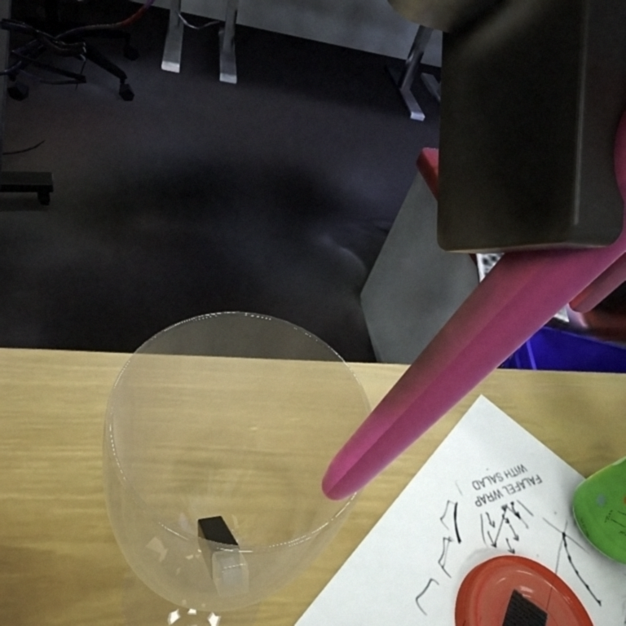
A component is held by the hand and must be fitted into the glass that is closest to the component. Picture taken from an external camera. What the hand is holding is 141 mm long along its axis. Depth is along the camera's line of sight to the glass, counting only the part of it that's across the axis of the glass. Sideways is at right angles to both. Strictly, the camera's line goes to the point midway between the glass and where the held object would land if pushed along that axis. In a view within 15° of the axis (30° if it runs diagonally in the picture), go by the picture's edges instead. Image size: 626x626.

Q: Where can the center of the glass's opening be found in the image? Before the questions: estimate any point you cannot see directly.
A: [249, 411]
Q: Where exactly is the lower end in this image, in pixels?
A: [328, 494]
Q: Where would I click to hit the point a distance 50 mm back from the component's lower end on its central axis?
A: [408, 411]
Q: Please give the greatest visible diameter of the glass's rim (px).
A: 259 px
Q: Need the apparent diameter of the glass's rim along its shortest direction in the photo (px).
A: 228 px
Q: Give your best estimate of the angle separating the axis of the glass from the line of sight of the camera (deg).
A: 31.9 degrees
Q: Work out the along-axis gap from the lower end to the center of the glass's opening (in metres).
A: 0.0027 m
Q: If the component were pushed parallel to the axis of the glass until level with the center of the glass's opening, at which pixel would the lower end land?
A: [325, 498]
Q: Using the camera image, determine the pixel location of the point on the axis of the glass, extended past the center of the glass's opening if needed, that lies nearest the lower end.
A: [251, 406]
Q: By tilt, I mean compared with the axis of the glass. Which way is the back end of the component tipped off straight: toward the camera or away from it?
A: The back end is tipped toward the camera.
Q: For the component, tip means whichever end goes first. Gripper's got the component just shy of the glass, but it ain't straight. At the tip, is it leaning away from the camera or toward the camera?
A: Away
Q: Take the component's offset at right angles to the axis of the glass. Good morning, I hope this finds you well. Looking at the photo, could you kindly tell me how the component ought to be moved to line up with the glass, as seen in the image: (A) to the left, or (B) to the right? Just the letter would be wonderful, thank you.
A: A
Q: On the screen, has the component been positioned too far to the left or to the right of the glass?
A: It has been positioned too far to the right.
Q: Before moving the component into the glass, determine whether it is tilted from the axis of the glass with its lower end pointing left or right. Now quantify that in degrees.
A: Left, 2.9 degrees
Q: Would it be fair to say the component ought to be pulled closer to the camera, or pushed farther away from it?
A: pushed
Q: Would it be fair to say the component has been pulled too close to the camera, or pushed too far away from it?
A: pulled
